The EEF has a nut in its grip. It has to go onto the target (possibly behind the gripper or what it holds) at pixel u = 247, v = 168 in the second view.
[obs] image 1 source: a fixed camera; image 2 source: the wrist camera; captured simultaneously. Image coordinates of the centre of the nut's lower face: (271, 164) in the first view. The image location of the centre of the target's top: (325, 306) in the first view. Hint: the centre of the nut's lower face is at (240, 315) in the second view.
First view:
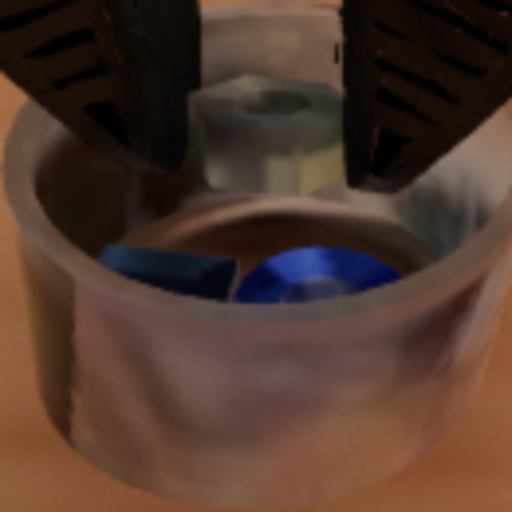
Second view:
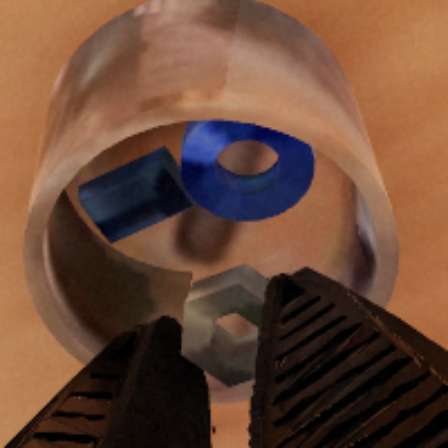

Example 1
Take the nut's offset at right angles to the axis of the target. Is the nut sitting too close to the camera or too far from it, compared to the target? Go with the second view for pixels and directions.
Too far

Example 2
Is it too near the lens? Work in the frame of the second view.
No

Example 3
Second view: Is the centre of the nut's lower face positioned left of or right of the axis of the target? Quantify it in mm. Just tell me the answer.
0.7 mm left

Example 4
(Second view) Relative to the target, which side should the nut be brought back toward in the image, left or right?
Right

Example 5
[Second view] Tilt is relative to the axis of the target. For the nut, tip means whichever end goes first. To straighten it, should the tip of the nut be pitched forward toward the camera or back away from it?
The tip should be pitched forward toward the camera.

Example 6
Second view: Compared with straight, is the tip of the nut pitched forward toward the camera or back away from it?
The tip is pitched back away from the camera.
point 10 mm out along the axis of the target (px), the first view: (327, 216)
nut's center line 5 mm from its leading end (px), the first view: (273, 102)
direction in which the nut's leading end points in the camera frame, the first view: [-0.06, 0.89, 0.44]
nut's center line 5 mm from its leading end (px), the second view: (233, 336)
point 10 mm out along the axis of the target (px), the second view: (247, 220)
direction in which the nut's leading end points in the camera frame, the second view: [0.17, -0.48, 0.86]
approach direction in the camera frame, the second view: [0.02, -0.68, 0.74]
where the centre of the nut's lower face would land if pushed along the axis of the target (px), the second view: (241, 211)
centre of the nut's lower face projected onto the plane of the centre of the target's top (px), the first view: (272, 344)

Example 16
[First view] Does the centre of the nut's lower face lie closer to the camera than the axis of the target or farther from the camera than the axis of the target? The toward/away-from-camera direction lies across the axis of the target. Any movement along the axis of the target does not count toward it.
closer
